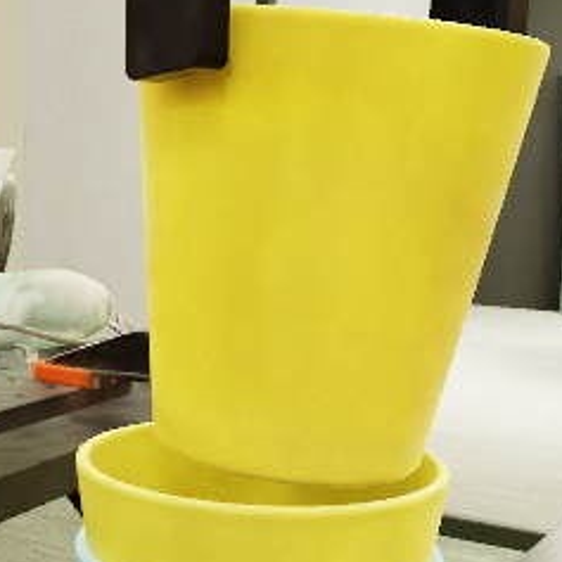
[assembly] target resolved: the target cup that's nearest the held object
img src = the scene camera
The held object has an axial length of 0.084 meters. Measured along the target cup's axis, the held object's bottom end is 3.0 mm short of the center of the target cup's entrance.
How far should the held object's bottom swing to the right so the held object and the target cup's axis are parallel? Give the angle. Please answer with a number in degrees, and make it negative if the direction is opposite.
4

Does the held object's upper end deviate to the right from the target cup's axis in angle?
yes

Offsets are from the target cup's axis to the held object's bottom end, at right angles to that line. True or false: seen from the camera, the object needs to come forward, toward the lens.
False

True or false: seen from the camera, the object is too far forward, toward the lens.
True

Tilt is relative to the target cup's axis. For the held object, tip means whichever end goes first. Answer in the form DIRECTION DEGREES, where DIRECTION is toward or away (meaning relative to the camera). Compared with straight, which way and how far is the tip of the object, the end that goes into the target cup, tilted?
away 2

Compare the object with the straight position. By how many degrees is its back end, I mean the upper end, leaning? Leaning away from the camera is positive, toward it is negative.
-2°
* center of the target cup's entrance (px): (260, 456)
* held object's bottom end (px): (284, 447)
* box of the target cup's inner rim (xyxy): [88, 419, 437, 505]
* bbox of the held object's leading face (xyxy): [154, 412, 418, 491]
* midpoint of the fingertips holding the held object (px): (335, 143)
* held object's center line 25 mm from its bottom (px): (299, 331)
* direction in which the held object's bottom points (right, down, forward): [-0.10, 0.97, 0.23]
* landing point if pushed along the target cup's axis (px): (283, 461)
